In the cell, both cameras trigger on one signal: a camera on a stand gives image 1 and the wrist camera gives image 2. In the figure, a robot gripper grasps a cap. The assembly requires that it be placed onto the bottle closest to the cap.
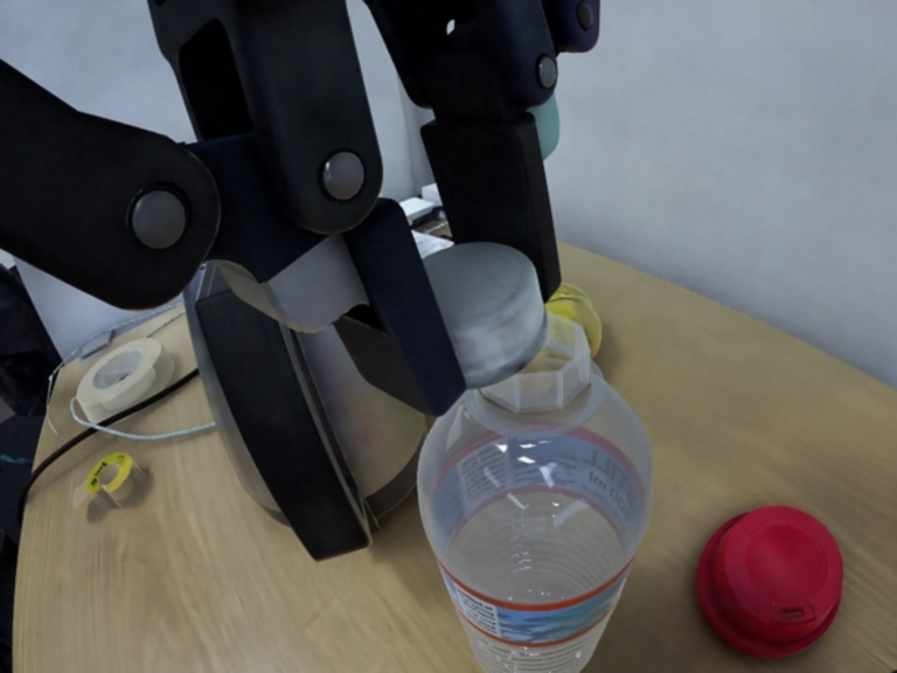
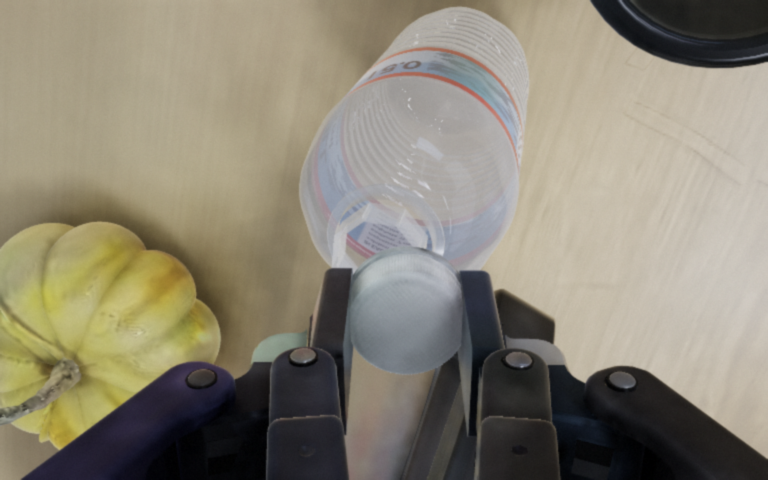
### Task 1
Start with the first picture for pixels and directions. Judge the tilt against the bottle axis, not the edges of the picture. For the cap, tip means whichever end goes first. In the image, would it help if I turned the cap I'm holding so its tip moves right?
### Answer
No
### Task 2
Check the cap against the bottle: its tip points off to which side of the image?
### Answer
Right
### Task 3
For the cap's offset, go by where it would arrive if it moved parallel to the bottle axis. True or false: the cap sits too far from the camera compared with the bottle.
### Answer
False
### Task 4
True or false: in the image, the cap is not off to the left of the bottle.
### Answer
False
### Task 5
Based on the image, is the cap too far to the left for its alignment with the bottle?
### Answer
Yes
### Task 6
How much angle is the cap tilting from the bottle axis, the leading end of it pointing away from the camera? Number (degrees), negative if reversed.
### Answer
+8
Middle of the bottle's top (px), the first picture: (532, 342)
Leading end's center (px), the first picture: (473, 332)
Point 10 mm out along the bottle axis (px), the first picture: (529, 298)
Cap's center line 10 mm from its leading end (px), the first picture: (461, 292)
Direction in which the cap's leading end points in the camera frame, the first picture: [0.26, 0.71, 0.65]
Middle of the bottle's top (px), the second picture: (376, 259)
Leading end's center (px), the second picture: (406, 299)
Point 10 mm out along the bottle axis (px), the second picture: (367, 278)
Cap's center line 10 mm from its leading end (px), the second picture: (407, 321)
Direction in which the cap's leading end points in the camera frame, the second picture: [0.01, -0.42, 0.91]
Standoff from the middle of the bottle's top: 4.4 mm
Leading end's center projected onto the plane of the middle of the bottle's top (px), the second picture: (409, 290)
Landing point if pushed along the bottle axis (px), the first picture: (476, 351)
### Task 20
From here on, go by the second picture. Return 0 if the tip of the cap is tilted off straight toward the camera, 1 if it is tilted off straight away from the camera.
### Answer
1
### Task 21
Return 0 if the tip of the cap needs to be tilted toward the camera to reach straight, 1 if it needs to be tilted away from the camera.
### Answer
0
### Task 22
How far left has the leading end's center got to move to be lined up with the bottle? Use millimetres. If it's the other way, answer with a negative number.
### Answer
+10.3
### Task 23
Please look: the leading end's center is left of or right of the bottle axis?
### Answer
Right
